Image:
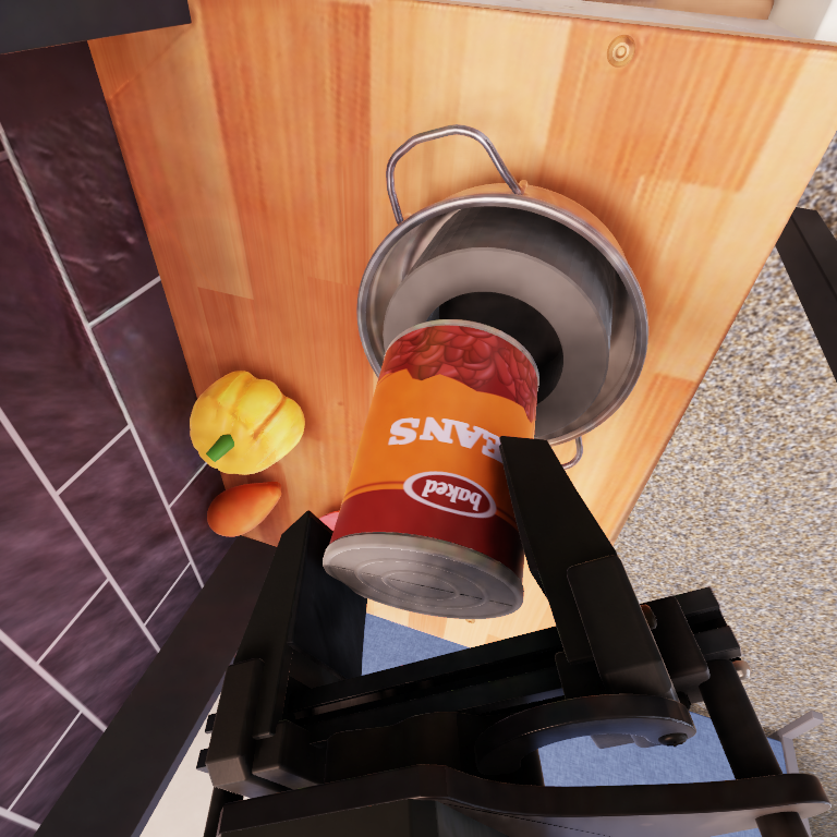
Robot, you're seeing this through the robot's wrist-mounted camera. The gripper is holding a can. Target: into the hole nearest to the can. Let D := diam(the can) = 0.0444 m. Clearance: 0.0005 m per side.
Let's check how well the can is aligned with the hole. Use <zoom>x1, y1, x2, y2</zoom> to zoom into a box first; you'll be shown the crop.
<zoom>250, 270, 710, 730</zoom>
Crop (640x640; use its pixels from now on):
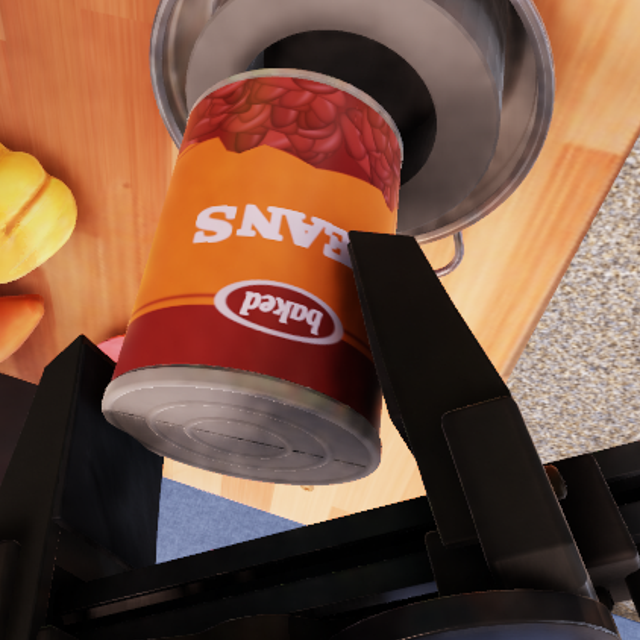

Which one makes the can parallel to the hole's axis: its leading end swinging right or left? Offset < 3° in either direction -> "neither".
Right

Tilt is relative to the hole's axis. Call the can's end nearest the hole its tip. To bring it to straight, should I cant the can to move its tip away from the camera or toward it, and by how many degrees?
Tip away from the camera, 11.0°

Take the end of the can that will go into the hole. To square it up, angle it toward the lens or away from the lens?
Away from the lens

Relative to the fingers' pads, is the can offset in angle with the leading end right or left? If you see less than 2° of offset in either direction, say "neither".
Right

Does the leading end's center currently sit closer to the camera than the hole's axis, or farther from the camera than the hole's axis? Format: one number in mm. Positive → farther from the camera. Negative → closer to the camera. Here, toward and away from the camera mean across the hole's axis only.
-3.1
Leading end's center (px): [292, 146]
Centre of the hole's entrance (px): [332, 122]
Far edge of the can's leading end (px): [268, 204]
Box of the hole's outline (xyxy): [236, 30, 436, 200]
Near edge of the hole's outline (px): [367, 37]
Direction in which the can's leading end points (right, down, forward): [0.19, -0.80, 0.56]
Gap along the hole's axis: 17.1 mm
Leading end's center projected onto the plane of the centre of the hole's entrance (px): [311, 101]
